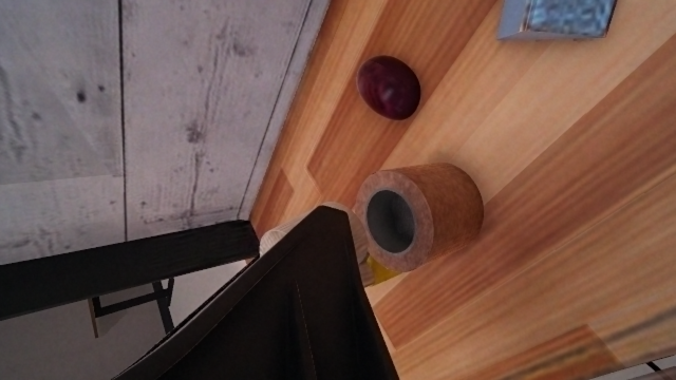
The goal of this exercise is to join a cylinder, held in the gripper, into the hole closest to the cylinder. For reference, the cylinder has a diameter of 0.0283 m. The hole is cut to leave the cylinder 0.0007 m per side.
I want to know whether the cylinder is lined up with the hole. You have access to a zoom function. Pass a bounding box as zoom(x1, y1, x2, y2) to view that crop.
zoom(270, 110, 450, 290)
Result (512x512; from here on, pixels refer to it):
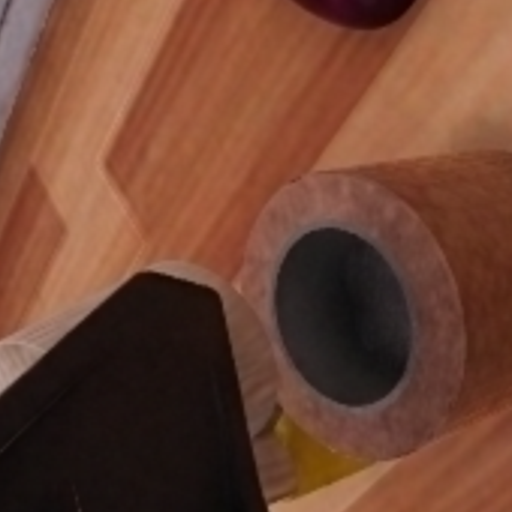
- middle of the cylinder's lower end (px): [197, 352]
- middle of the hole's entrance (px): [338, 317]
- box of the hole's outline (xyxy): [275, 227, 410, 406]
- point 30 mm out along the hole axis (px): [194, 358]
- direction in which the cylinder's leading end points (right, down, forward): [0.62, -0.30, 0.72]
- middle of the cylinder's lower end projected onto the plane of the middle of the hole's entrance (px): [339, 312]
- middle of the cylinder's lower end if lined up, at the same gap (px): [196, 357]
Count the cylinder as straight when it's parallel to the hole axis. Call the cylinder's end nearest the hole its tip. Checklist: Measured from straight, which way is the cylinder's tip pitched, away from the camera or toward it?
The tip is pitched 8° away from the camera.
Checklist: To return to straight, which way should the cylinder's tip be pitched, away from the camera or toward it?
The tip should be pitched 8° toward the camera.
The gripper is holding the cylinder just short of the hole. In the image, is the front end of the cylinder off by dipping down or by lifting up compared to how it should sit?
up
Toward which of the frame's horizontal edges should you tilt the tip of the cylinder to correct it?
Toward the bottom edge
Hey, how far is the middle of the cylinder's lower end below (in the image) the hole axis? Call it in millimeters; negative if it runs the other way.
-0.7
